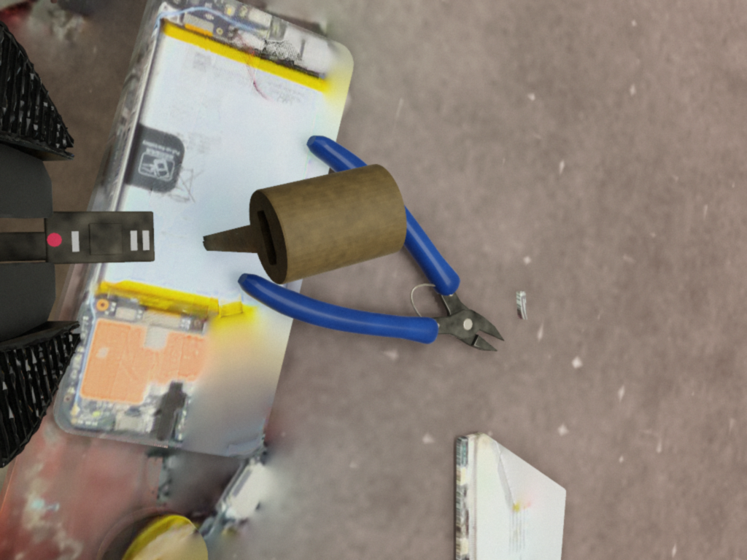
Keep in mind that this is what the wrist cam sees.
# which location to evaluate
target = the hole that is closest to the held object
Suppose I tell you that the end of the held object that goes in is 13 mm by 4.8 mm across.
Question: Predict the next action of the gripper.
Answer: Tilt the held object's tail end 12° down in the image, pivoting on its leading end. Move the held object 8 mm down in the image and 3 mm away from the camera. Then guide it straight in.
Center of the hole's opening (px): [267, 237]
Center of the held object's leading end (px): [153, 236]
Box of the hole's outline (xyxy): [257, 210, 276, 265]
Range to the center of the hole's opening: 22.3 cm
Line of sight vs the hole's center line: 72°
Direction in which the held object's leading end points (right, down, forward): [0.90, -0.04, 0.44]
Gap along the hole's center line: 31 mm
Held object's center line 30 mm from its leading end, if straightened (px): [31, 264]
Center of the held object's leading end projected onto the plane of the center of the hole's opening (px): [263, 210]
